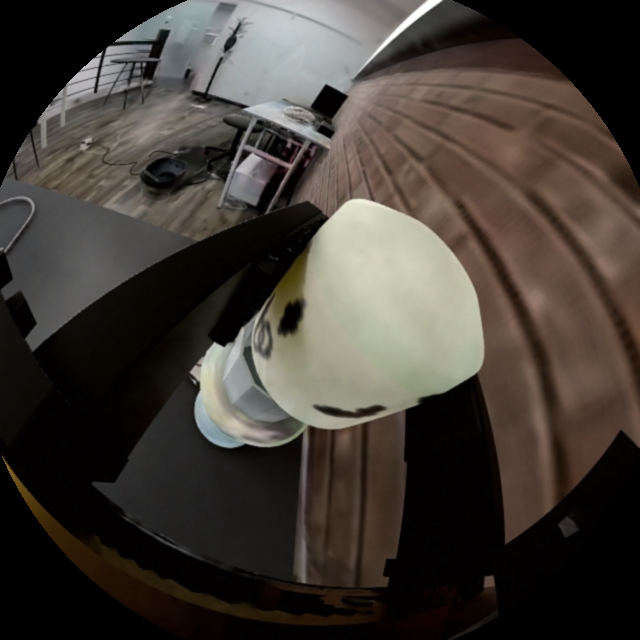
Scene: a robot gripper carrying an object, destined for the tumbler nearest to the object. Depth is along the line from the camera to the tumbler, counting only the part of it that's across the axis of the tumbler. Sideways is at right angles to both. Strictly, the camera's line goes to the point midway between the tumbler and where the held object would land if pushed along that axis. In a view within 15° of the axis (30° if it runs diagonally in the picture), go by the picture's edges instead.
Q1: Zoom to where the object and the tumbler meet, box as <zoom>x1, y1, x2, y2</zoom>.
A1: <zoom>200, 200, 510, 510</zoom>
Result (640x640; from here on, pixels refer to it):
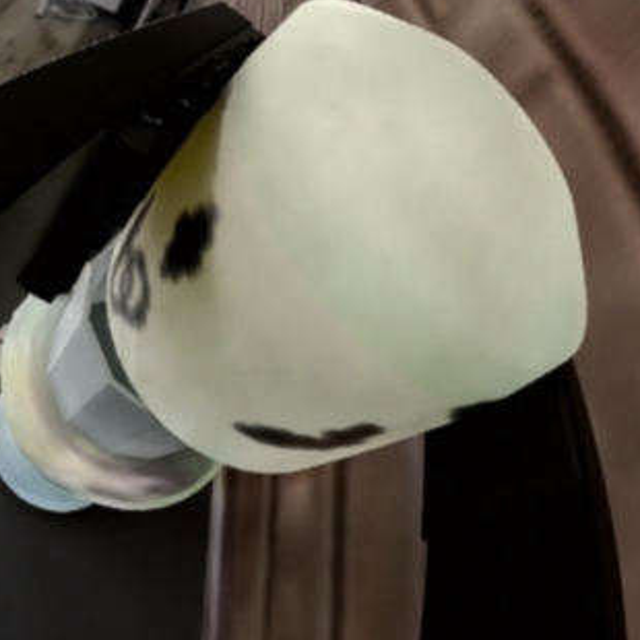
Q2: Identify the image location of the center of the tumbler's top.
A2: [199, 316]
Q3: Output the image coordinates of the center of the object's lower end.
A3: [262, 313]
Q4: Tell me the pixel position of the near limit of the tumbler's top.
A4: [110, 381]
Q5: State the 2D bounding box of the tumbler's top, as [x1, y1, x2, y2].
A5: [84, 215, 295, 432]
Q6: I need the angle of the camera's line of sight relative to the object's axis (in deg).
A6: 40
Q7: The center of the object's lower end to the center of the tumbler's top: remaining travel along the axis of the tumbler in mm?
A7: 23.1 mm
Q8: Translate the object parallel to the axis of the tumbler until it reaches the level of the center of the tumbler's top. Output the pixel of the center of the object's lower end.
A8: [212, 348]
